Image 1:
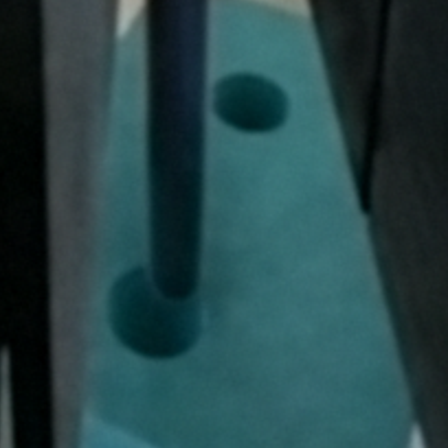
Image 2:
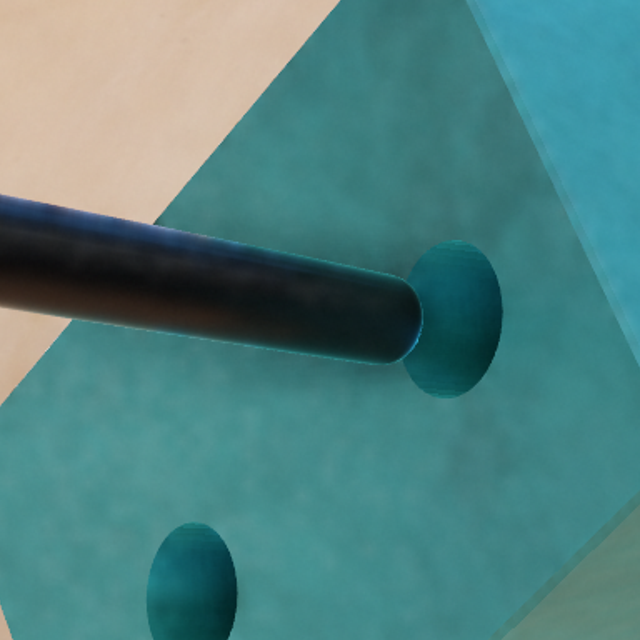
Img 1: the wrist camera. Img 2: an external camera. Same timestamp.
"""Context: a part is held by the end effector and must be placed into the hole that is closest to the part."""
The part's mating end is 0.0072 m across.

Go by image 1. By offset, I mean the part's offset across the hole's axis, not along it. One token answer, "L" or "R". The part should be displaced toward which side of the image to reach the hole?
L

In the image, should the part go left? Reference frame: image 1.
Yes

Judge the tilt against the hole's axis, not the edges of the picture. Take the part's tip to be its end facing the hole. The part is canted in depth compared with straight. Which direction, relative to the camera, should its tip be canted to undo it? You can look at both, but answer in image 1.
Toward the camera

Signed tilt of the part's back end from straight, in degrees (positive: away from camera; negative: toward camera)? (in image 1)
-3.7°

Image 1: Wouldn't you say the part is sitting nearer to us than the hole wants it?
No

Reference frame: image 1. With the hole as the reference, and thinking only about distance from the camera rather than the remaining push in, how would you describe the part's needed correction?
Closer to the camera

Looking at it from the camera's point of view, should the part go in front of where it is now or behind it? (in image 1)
front
